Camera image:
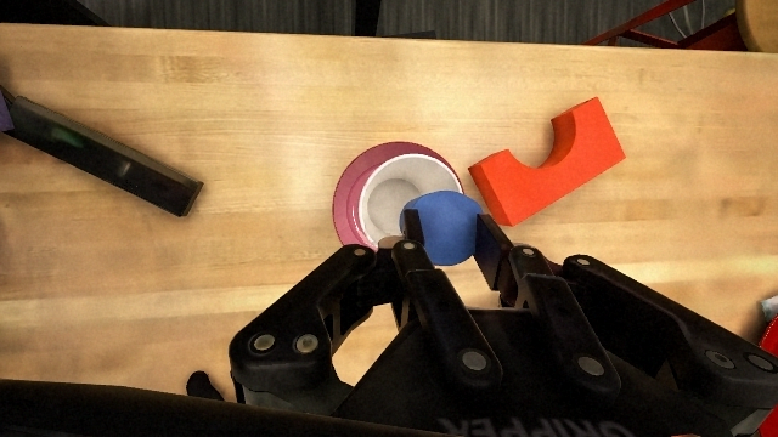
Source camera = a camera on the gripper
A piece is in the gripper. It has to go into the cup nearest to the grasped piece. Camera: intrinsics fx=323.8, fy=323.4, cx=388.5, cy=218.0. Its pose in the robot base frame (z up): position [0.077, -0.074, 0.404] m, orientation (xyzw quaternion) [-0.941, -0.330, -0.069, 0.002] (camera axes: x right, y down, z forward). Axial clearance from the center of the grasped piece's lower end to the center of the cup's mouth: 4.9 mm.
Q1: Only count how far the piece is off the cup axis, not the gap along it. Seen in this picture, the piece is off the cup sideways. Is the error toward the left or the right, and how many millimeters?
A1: Toward the right, 9.5 mm
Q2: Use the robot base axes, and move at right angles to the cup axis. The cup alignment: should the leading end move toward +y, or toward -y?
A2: +y
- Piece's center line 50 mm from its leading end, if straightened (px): (447, 226)
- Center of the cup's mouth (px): (412, 206)
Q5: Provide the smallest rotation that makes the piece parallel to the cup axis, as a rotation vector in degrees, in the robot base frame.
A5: [-3, 5, 0]
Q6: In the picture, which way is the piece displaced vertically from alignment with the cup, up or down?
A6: Down
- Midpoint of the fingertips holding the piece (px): (444, 227)
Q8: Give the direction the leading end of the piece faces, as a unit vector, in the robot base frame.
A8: [0.08, 0.04, -1.00]
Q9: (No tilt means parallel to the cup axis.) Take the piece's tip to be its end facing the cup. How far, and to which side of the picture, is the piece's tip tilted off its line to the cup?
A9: 5° to the right
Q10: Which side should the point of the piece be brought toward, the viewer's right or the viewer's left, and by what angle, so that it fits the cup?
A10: The viewer's left, 5°
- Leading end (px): (426, 222)
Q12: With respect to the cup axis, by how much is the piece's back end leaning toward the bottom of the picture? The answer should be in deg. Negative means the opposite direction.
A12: -1
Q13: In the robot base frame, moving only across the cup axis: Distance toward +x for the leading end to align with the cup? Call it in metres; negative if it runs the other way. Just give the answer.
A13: -0.0145
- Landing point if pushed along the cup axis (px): (424, 221)
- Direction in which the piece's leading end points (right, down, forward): [-0.04, -0.03, 1.00]
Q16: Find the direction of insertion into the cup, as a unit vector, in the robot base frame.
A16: [0.00, 0.00, -1.00]
